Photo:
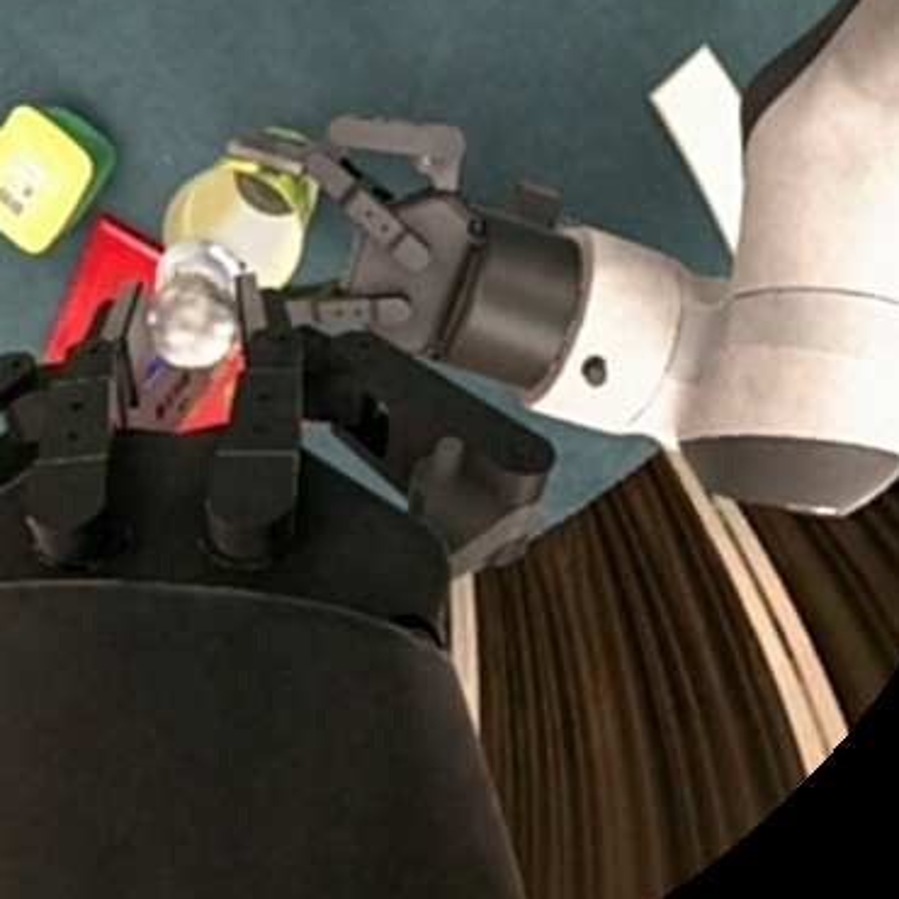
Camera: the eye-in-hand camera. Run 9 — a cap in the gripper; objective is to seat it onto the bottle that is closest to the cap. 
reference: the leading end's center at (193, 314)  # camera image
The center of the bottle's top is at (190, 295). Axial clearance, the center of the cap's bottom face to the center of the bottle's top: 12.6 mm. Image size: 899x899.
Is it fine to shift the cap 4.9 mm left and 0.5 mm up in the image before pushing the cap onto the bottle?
No. Tilt the cap's tail end 15.1 degrees left and 3.3 degrees down in the image, pivoting on its leading end. Then make that move, and guide it straight on.
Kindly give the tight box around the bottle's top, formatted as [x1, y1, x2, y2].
[156, 260, 225, 327]
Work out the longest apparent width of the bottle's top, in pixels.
74 px
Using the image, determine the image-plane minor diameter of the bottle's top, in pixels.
64 px
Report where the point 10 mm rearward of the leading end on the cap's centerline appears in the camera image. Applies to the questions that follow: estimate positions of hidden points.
(192, 326)
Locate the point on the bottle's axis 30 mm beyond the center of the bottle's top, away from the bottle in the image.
(160, 335)
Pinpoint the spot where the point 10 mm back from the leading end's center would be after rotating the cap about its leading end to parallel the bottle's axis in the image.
(184, 328)
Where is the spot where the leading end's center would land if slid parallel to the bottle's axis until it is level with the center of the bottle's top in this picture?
(204, 298)
